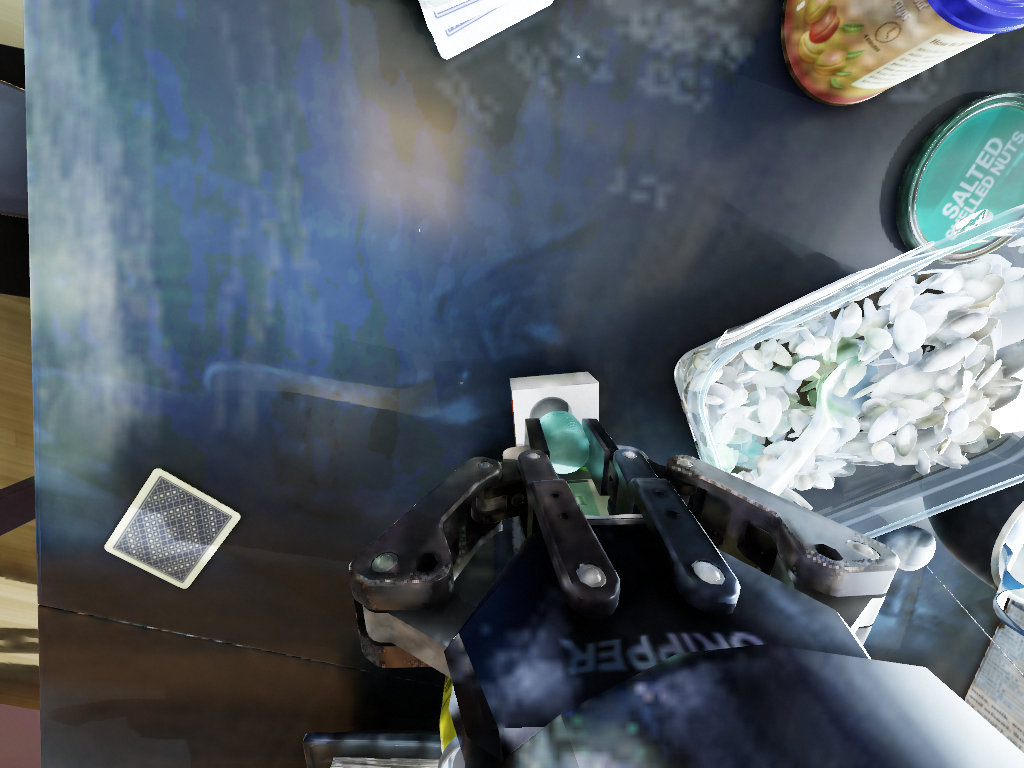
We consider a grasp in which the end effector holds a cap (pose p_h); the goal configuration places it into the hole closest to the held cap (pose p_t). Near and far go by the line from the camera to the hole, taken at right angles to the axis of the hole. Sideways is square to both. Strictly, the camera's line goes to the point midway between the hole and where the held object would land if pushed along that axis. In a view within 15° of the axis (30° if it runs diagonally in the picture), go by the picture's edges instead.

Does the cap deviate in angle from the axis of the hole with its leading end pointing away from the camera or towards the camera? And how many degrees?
4.6 degrees towards

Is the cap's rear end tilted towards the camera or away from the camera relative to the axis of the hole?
away

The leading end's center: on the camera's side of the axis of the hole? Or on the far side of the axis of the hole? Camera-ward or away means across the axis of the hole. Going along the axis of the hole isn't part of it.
camera's side

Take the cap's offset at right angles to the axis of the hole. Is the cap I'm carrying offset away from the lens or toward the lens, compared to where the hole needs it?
It's offset toward the lens.

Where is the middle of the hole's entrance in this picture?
(551, 417)

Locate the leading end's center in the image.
(557, 431)

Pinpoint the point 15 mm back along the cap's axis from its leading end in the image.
(562, 446)

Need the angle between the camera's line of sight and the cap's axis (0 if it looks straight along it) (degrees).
31.6

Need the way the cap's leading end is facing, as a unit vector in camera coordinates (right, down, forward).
[-0.04, -0.37, 0.93]

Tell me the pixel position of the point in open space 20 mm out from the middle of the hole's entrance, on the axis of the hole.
(556, 431)

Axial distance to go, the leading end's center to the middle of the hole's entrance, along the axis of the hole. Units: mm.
23 mm

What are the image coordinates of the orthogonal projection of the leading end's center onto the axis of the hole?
(557, 433)

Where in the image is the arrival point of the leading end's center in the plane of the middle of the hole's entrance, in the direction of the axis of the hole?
(550, 415)
